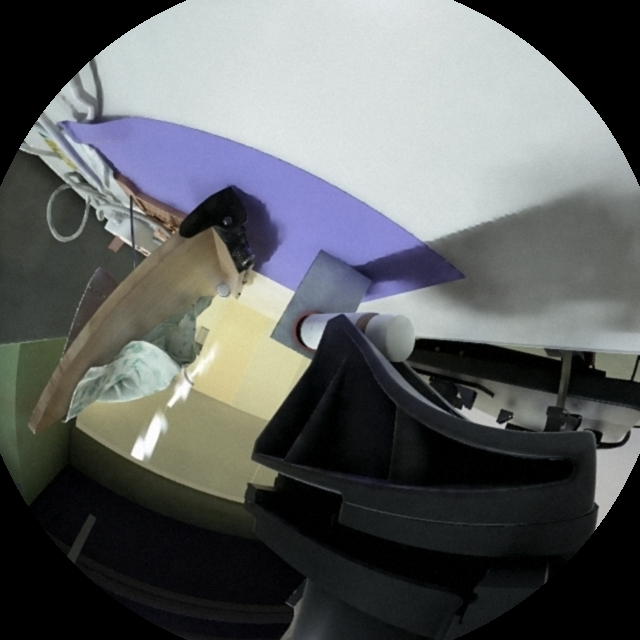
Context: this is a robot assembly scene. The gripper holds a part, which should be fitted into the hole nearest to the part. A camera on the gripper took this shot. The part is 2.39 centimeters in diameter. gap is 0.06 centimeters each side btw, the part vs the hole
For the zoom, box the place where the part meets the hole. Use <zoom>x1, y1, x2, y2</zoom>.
<zoom>270, 270, 410, 410</zoom>
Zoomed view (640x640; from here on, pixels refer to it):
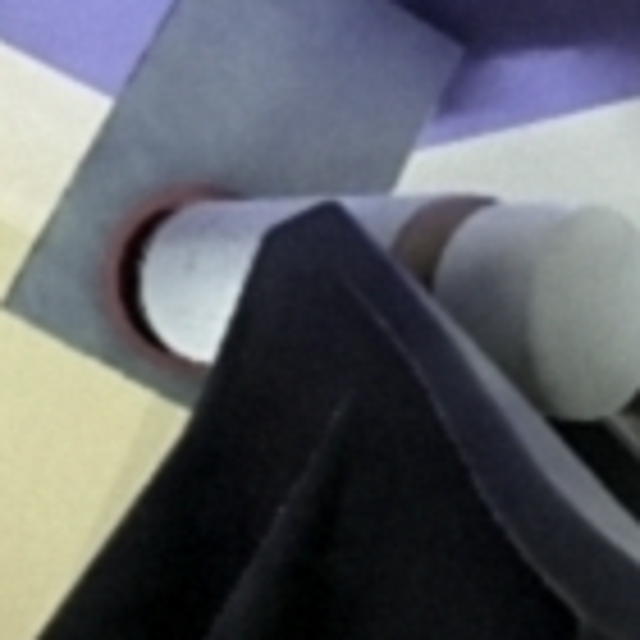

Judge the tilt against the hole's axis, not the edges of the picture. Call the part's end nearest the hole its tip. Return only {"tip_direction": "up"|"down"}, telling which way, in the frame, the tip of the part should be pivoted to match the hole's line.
{"tip_direction": "down"}

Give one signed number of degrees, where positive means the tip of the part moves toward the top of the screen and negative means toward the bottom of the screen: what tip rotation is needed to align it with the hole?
-3

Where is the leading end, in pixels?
(201, 281)

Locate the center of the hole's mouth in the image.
(197, 279)

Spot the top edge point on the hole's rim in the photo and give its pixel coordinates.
(197, 199)

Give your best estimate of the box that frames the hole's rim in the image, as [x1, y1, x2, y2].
[117, 199, 275, 359]

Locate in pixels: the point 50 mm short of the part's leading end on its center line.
(415, 298)

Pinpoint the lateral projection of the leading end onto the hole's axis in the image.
(201, 278)

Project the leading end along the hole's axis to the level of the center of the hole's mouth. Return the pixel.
(197, 281)
